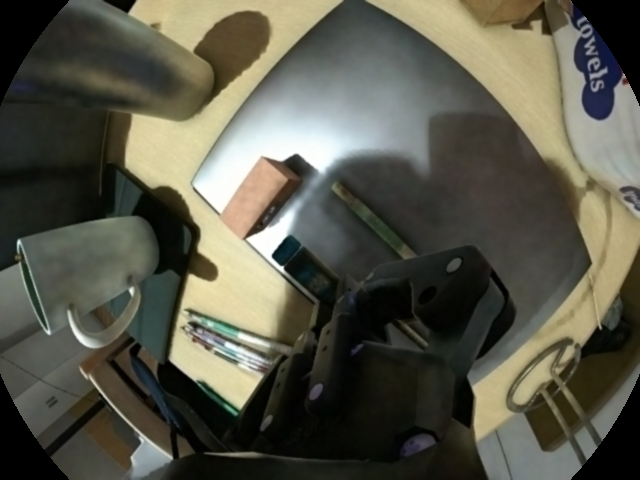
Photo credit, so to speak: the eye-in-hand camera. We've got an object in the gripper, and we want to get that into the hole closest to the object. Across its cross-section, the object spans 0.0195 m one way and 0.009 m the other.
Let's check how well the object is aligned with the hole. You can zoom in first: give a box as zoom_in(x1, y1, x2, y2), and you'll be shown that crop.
zoom_in(220, 170, 370, 320)
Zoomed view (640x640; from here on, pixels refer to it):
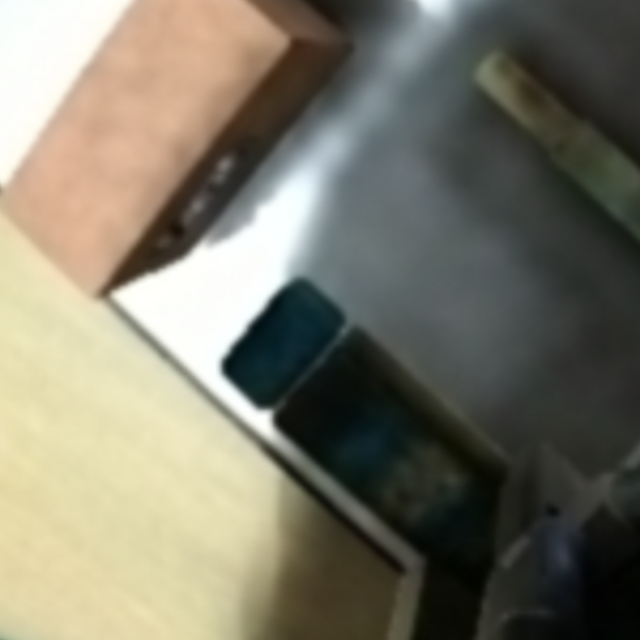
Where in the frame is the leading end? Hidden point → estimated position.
(254, 319)
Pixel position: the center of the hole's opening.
(201, 198)
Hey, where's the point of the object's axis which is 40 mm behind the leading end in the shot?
(452, 497)
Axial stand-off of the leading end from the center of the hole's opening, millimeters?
20.4 mm
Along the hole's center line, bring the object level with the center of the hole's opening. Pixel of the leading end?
(156, 229)
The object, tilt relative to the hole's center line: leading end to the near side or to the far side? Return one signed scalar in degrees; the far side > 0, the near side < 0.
-0.9
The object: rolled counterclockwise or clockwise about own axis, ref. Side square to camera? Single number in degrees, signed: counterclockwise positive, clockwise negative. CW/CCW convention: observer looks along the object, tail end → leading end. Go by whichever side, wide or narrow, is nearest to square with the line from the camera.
29.3
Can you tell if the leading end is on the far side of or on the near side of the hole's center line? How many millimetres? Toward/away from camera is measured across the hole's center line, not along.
Unclear from this view: somewhere between 13.0 mm to the near side and 1.0 mm to the far side. A closer look or another angle would help.
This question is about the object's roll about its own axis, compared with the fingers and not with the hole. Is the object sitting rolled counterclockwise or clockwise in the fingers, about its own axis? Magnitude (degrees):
counterclockwise, 9.6 degrees
